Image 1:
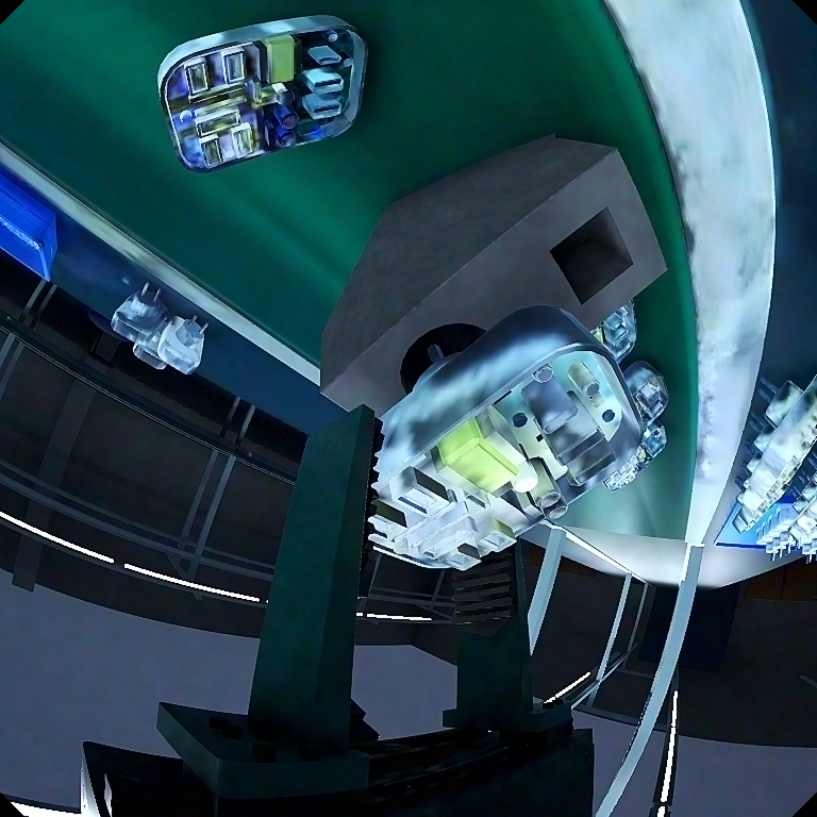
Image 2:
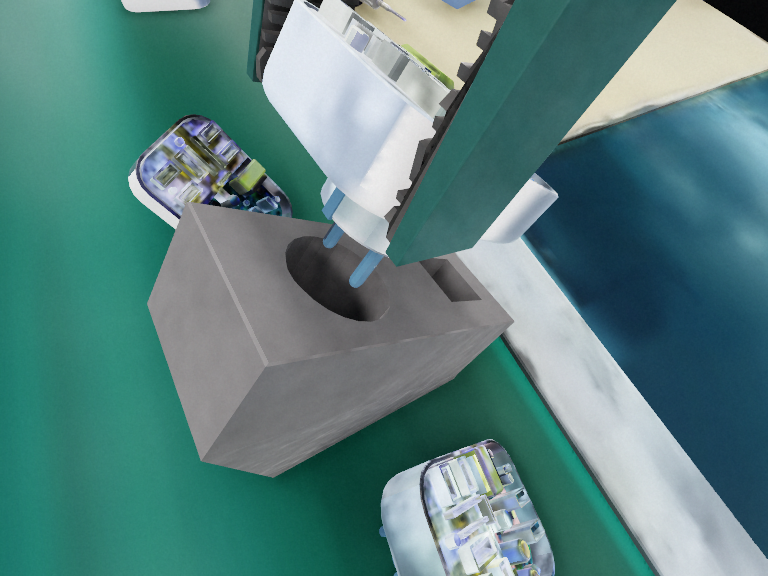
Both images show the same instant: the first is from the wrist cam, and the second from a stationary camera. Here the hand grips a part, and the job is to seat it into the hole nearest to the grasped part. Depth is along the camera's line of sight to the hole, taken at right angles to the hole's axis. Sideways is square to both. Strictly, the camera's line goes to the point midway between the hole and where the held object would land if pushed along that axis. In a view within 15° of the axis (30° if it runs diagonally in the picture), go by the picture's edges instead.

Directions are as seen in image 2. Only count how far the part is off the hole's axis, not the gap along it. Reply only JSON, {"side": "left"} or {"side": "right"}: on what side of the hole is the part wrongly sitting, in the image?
{"side": "left"}
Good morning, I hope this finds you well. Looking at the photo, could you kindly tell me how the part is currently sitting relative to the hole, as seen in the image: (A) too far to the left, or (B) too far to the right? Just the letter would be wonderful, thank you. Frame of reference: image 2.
A
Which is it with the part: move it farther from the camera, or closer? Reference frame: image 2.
Move it closer to the camera, 3.5 mm.
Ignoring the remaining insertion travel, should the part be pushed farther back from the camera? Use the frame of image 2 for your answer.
No.
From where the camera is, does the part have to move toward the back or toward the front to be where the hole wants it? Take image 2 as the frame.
front
